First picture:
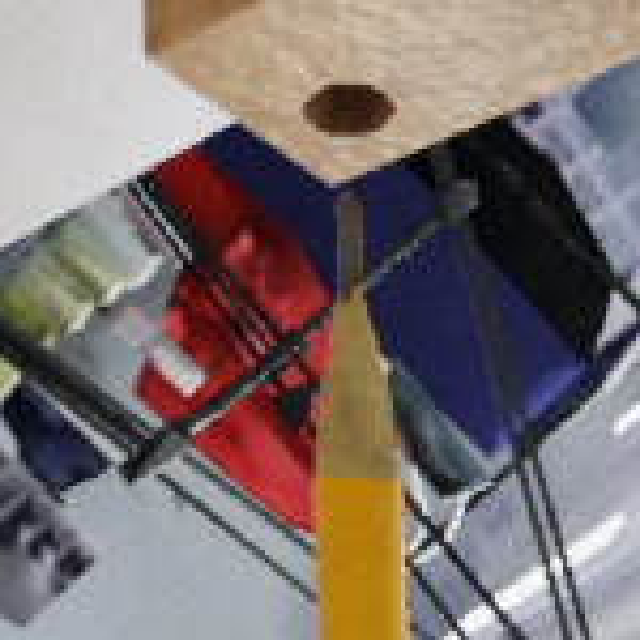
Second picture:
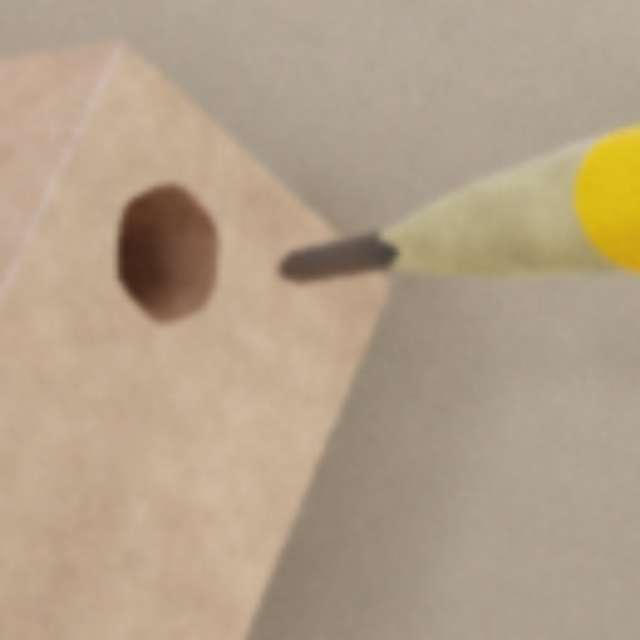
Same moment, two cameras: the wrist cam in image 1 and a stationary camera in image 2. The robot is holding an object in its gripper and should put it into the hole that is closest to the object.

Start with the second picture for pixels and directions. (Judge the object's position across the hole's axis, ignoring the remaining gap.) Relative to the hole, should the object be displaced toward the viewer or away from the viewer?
Toward the viewer
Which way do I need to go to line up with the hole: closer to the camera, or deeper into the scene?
Closer to the camera.
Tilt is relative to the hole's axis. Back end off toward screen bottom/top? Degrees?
Toward screen top, 4.6°
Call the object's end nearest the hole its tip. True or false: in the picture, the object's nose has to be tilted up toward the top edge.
True
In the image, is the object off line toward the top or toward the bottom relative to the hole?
Toward the bottom
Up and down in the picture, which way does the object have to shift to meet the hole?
Up
